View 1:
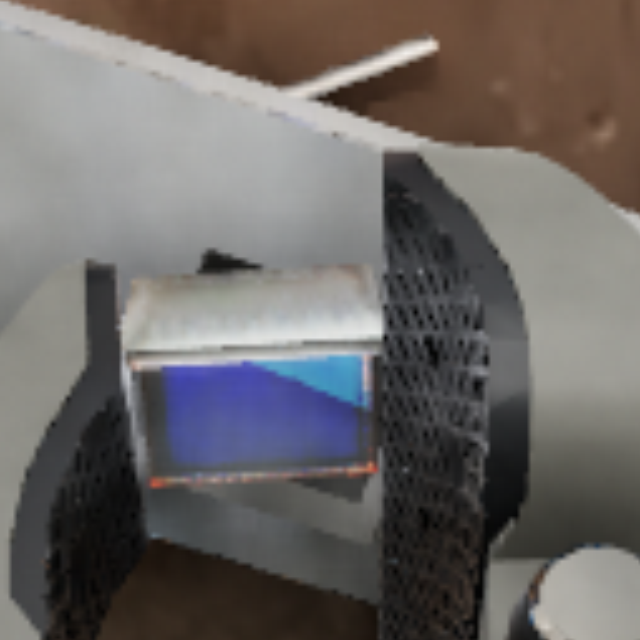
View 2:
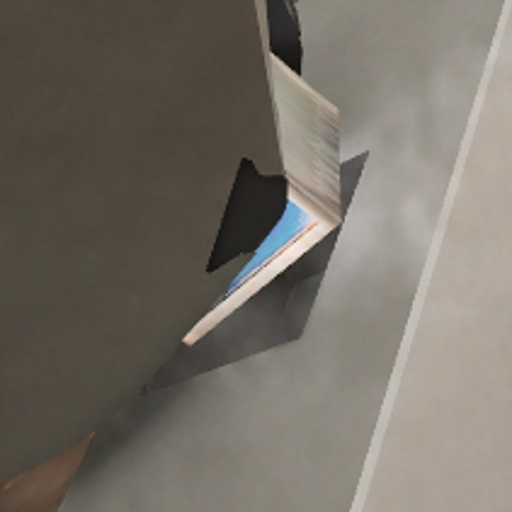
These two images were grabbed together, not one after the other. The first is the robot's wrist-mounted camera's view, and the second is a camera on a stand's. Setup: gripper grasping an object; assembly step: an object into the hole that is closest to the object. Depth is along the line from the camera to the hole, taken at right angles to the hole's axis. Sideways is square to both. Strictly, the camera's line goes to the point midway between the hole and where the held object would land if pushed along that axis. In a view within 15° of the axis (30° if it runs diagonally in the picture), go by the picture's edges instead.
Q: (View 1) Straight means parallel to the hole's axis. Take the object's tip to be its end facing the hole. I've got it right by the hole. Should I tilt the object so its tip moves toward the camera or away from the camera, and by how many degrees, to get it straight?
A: Tip away from the camera, 3°
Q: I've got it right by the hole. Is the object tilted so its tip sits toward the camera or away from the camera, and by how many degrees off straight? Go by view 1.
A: Tip toward the camera, 3°
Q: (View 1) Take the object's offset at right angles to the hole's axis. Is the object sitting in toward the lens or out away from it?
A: in
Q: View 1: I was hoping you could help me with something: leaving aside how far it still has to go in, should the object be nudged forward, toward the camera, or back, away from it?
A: back
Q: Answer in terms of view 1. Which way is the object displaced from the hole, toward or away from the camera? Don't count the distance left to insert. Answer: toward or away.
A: toward
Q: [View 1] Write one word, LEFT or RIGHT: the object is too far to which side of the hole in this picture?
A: LEFT
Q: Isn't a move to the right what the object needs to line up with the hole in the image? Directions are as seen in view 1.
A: Yes
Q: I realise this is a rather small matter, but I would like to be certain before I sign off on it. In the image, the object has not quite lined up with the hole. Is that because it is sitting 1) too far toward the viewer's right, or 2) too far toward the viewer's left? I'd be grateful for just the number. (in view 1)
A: 2
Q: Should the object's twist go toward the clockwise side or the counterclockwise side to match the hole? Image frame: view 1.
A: clockwise
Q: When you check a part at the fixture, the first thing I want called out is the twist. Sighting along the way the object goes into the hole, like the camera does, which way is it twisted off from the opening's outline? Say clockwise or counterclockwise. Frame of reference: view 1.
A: counterclockwise
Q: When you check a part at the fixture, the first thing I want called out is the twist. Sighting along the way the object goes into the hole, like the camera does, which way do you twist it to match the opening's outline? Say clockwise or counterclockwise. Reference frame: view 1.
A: clockwise
